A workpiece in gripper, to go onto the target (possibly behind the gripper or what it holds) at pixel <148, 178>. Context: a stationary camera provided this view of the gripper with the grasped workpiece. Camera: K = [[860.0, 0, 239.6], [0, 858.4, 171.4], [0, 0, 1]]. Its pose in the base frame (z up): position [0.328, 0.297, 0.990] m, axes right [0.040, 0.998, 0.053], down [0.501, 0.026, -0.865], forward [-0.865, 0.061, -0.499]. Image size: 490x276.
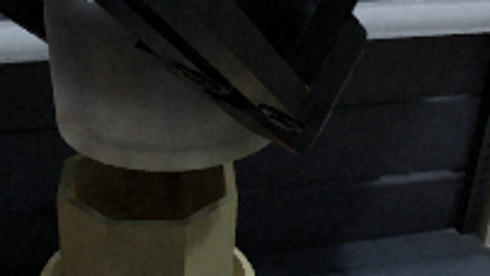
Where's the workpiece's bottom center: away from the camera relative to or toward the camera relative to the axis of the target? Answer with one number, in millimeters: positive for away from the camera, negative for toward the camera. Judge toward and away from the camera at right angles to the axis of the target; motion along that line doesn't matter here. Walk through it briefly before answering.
Bottom at (173, 114), target at (148, 178)
Gap along the axis ≈ 8.4 mm
Pushed straight on, it lands at (172, 165)
Its miss has a component of 13.1 px away from the camera
Scale that way ≈ 3.46 px/mm
Offset = 13.1 / 3.46 = 3.8 mm
Answer: 3.8
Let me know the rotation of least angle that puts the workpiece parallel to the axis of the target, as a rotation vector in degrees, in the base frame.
[-3, -1, 0]
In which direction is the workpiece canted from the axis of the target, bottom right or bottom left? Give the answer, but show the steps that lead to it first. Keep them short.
Bottom at (173, 114)
10 mm back along its center line: (170, 48)
If it were straight, that would be at (174, 48)
The difference has a component of 4.0 px left
At about 7.37 px/mm, that's 4.0 / 7.37 = 0.5 mm
Its upper end leans asin(0.5 / 10) = 3° that way, so its bottom points right
Answer: right
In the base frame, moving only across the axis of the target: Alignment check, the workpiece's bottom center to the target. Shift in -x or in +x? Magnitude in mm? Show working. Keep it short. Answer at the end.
Move right ≈ -3.4 mm, along [-0.04, 1.00, 0.00]
Move away from the camera ≈ -3.8 mm, along [-1.00, -0.04, 0.00]
x: -3.4 × -0.04 + -3.8 × -1.0 = 3.9 mm
Answer: 3.9 mm +x
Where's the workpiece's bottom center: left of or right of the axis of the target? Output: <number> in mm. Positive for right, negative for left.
3.4
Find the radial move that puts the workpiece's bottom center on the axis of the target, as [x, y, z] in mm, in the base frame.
[3.9, -3.2, 0.0]
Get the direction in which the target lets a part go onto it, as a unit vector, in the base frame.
[0.00, 0.00, -1.00]
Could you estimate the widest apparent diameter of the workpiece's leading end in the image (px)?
230
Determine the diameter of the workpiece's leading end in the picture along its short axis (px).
106
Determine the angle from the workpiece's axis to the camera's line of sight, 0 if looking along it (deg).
63
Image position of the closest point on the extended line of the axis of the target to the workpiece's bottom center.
(148, 125)
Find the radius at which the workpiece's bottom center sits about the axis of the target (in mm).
5.1
